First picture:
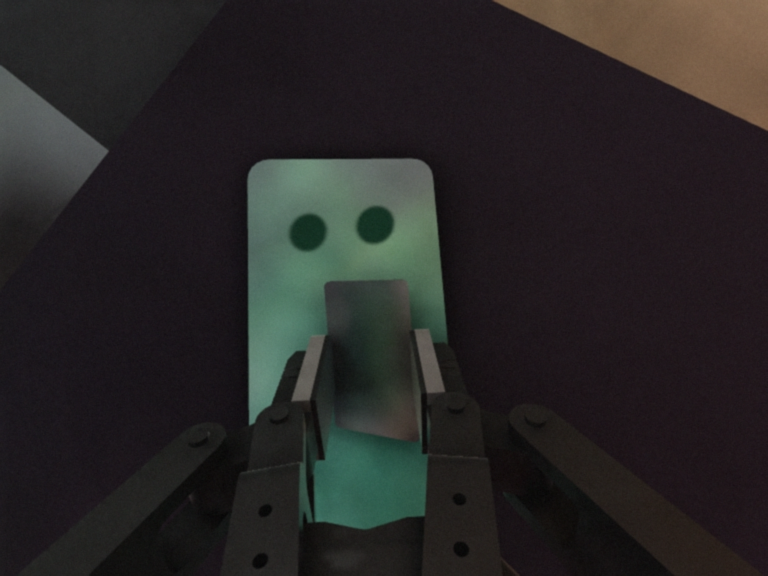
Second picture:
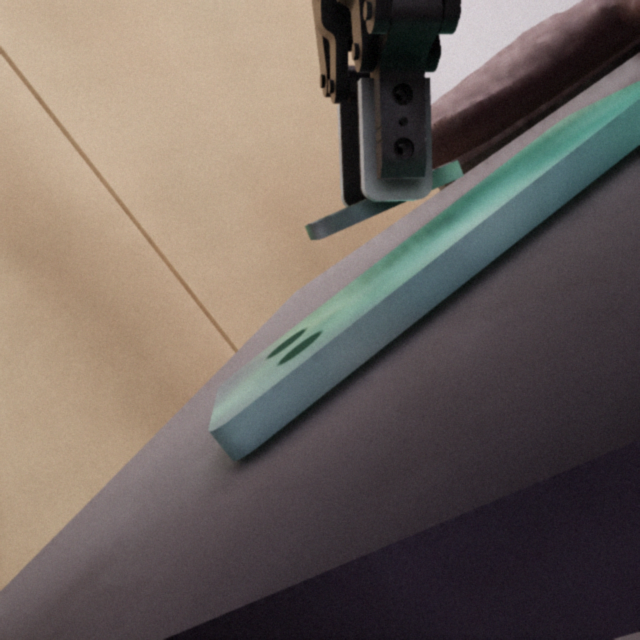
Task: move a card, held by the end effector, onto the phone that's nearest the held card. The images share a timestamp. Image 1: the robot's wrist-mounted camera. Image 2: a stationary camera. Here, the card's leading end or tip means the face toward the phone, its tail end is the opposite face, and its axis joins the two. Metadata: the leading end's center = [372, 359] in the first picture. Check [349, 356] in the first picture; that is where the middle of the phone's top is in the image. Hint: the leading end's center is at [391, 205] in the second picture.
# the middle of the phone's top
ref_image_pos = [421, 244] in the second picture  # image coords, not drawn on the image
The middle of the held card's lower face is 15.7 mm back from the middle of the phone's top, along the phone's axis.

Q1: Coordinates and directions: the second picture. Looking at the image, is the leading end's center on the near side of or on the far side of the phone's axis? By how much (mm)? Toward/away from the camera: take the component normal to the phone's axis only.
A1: far side, 9.7 mm
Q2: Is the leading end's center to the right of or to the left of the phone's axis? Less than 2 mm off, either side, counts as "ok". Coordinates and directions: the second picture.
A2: ok
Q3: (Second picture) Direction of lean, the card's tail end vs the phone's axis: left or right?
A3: right
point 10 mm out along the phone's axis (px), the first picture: [347, 355]
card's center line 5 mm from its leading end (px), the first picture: [372, 362]
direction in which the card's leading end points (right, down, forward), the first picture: [0.01, -0.05, 1.00]
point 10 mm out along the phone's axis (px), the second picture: [403, 220]
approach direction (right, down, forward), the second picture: [0.60, 0.79, 0.13]
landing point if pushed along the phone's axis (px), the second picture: [418, 242]
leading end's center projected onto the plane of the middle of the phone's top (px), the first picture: [373, 359]
